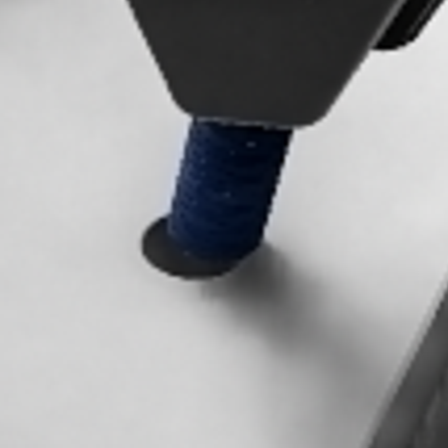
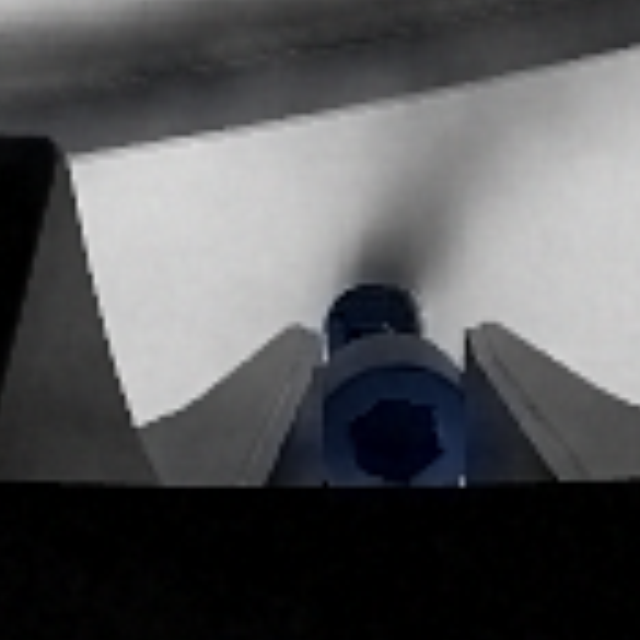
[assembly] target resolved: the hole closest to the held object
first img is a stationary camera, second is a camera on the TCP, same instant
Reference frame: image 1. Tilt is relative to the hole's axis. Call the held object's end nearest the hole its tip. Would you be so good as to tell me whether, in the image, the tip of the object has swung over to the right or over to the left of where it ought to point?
It has swung 9.6° over to the left.
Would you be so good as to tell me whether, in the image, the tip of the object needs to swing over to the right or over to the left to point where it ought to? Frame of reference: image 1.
It needs to swing 9.6° over to the right.
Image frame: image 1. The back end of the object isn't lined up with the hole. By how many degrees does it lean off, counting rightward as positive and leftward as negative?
+9.6°
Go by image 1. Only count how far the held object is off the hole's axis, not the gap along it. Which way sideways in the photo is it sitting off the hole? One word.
right
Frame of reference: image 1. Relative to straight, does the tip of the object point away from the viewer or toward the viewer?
away
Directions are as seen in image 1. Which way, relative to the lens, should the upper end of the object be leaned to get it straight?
Away from the lens
